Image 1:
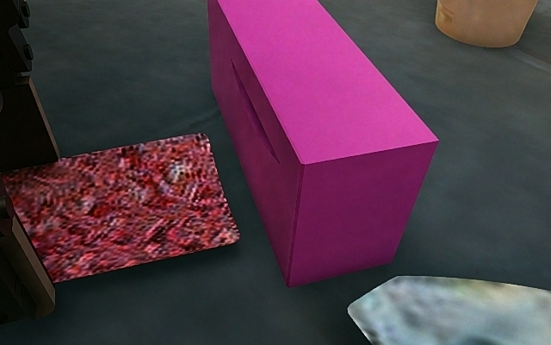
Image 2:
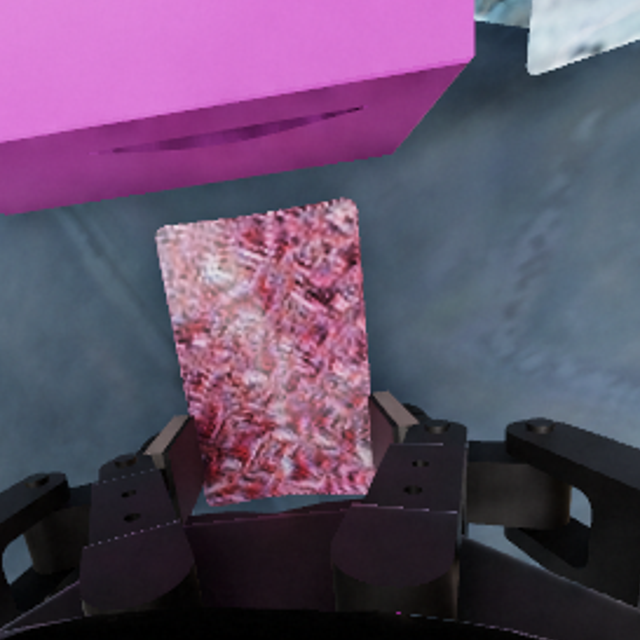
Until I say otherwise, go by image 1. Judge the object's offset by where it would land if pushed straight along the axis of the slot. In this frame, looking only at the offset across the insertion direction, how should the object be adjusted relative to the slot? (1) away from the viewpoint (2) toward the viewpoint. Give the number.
2

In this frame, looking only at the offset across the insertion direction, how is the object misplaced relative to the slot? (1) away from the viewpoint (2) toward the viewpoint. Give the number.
1

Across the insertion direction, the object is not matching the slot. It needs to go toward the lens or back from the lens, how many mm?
Toward the lens, 16.5 mm.

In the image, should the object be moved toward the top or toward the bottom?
Top
